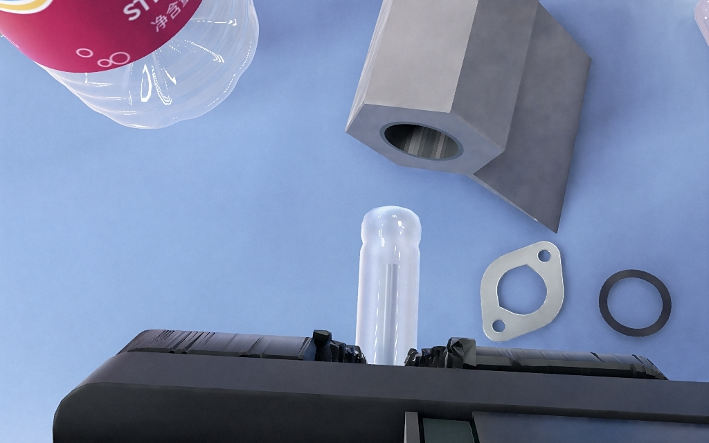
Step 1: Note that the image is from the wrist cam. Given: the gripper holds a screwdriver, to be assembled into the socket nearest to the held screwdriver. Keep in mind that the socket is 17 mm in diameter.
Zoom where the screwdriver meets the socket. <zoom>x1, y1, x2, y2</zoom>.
<zoom>200, 23, 620, 443</zoom>
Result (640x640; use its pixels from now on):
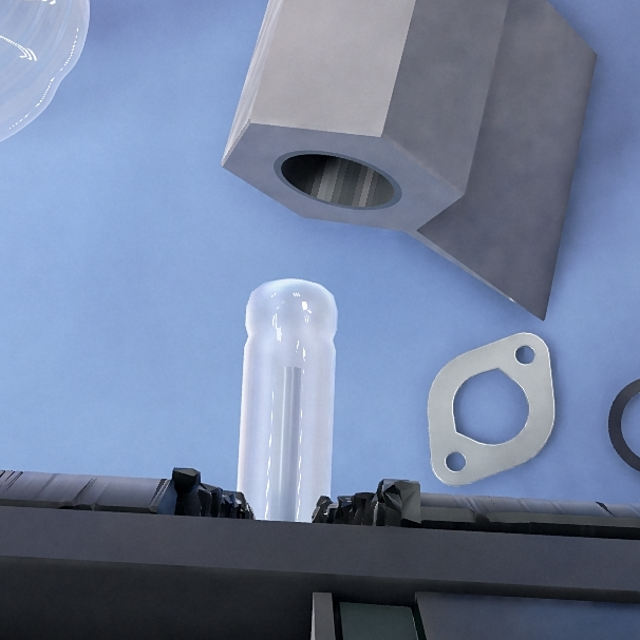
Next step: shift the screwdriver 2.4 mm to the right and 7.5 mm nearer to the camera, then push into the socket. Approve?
Not yet. That move goes the wrong way. Swing the screwdriver's rear end 12 deg to the left and 6 deg nearer to the camera, pivoting on its leading end. Shift the screwdriver 2.4 mm to the right and 7.5 mm further from the camera. Then slide it straight in.
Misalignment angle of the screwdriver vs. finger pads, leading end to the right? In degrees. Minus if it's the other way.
0
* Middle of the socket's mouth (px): (337,181)
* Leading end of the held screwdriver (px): (293,280)
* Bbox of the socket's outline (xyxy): [280, 154, 394, 206]
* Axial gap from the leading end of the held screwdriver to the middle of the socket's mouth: 18.9 mm
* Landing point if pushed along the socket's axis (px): (326,156)
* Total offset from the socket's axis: 7.9 mm
